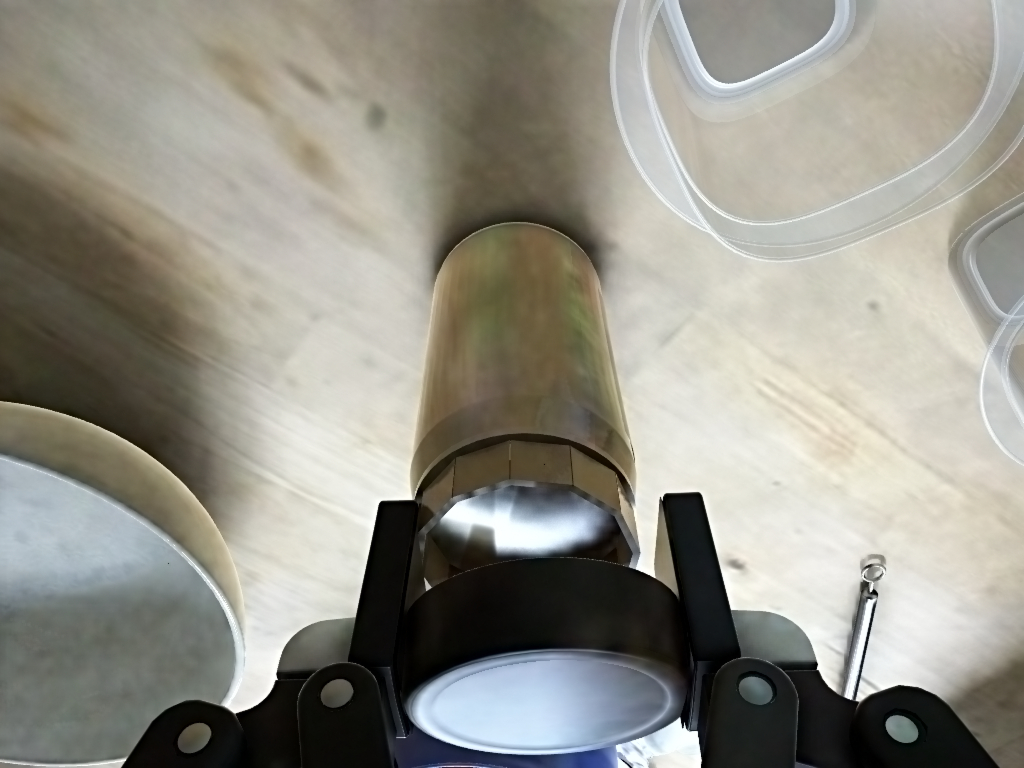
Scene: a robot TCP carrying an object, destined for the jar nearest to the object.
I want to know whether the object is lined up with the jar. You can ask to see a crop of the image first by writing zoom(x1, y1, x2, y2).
zoom(320, 268, 820, 768)
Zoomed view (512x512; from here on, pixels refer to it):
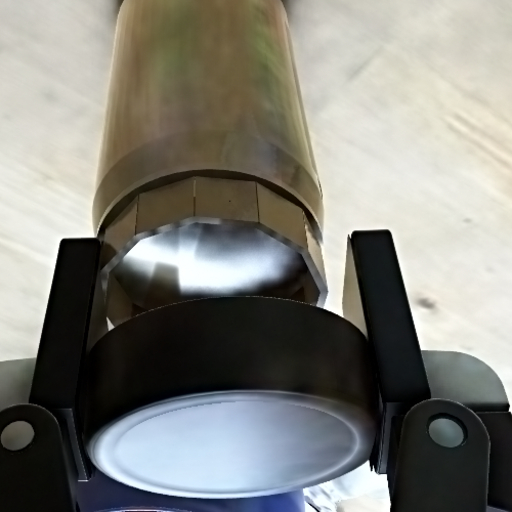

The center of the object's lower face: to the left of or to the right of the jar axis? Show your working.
Leading end at (228, 364), jar at (210, 303)
Gap along the axis ≈ 13.6 mm
Pushed straight on, it lands at (226, 303)
Its miss has a component of 16.8 px to the right
Scale that way ≈ 5.48 px/mm
Offset = 16.8 / 5.48 = 3.1 mm
Answer: right

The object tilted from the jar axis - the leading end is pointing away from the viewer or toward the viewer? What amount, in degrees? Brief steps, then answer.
Leading end at (228, 364)
10 mm back along its center line: (232, 421)
If it were straight, that would be at (230, 415)
The difference has a component of 7.8 px away from the viewer
At about 3.8 px/mm, that's 7.8 / 3.8 = 2.1 mm
Its back end leans asin(2.1 / 10) = 12° that way, so its leading end points toward the viewer
Answer: 12 degrees toward

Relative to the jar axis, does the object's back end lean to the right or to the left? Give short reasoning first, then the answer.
Leading end at (228, 364)
10 mm back along its center line: (232, 421)
If it were straight, that would be at (230, 415)
The difference has a component of 1.8 px to the right
At about 6.21 px/mm, that's 1.8 / 6.21 = 0.3 mm
Its back end leans asin(0.3 / 10) = 2° that way, so its leading end points to the left
Answer: right

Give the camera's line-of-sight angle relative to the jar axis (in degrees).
48

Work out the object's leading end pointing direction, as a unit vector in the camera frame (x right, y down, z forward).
[-0.03, -0.73, 0.68]
